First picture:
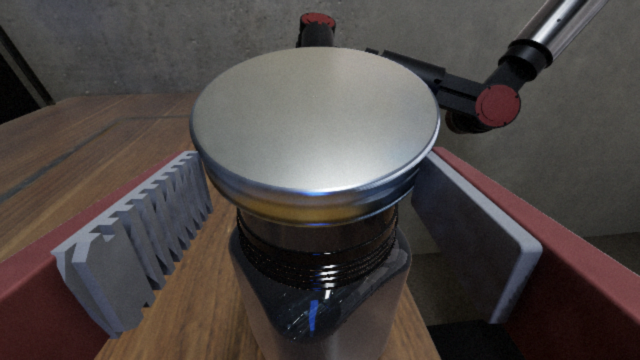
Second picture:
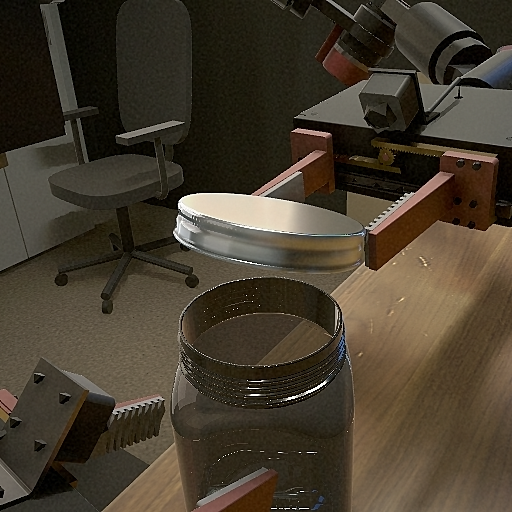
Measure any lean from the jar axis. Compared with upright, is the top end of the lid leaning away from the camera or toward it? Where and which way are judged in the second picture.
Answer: away

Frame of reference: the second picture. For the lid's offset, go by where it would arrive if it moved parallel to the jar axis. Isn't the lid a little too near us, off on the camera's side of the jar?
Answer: No

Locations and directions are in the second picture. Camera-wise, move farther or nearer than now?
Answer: Nearer

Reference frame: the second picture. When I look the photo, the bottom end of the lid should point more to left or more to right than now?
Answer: right

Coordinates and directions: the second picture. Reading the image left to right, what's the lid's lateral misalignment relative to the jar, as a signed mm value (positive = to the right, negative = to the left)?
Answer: +5 mm
